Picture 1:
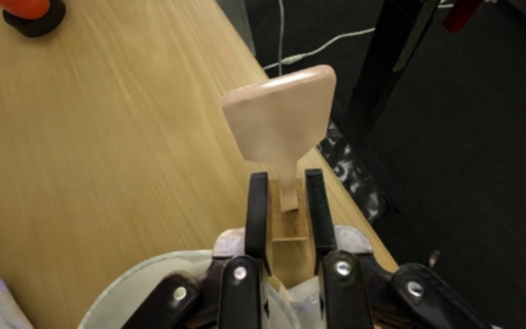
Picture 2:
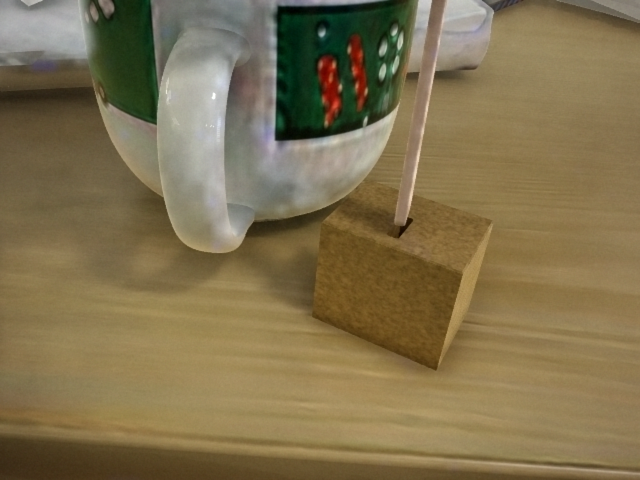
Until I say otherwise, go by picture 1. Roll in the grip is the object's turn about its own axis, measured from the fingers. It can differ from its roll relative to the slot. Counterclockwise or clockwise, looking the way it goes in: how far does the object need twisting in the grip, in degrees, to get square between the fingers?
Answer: clockwise, 12.7 degrees

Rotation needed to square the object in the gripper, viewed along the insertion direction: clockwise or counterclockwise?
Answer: Clockwise

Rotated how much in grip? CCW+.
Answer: +12.7°

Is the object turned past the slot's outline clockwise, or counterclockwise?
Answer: counterclockwise

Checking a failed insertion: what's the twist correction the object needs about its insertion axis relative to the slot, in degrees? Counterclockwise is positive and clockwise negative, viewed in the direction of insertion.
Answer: -12.7°
